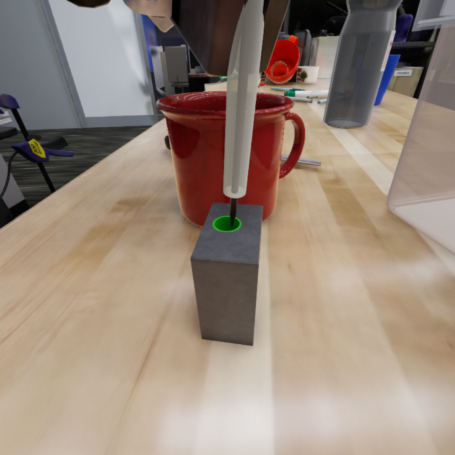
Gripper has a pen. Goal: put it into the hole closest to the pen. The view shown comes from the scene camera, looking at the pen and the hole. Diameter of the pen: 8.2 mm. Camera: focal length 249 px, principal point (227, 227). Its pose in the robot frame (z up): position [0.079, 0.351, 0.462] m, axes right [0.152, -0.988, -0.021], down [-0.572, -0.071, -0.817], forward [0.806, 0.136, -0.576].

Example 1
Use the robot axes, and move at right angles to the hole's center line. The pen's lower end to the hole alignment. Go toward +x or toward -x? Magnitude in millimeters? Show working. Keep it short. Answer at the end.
Move to the right ≈ -2.0 mm, along [0.16, -0.99, 0.00]
Move further from the camera ≈ 1.5 mm, along [0.99, 0.16, 0.00]
x: -2.0 × 0.16 + 1.5 × 0.99 = 1.2 mm
Answer: +x, 1.2 mm
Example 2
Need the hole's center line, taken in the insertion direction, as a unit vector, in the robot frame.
[0.00, 0.00, -1.00]
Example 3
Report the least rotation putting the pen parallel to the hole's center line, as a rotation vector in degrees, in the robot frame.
[-5, 6, 0]
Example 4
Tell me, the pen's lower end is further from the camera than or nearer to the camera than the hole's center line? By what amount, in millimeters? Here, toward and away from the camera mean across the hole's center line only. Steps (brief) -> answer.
Bottom at (232, 225), hole at (227, 223)
Gap along the axis ≈ 0.2 mm
Pushed straight in, it lands at (232, 225)
Its miss has a component of 2.1 px nearer to the camera
Scale that way ≈ 1.4 px/mm
Offset = 2.1 / 1.4 = 1.5 mm
Answer: nearer, 1.5 mm
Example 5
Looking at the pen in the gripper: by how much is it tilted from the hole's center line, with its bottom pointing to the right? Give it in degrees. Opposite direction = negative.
-4
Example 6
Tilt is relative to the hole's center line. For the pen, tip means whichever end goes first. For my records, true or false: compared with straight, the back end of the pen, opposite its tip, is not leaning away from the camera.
True
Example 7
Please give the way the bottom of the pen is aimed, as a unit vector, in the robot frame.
[0.11, 0.08, -0.99]
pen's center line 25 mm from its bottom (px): (236, 169)
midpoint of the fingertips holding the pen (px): (250, 30)
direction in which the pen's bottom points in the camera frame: [-0.05, 0.74, 0.67]
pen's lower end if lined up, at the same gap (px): (227, 223)
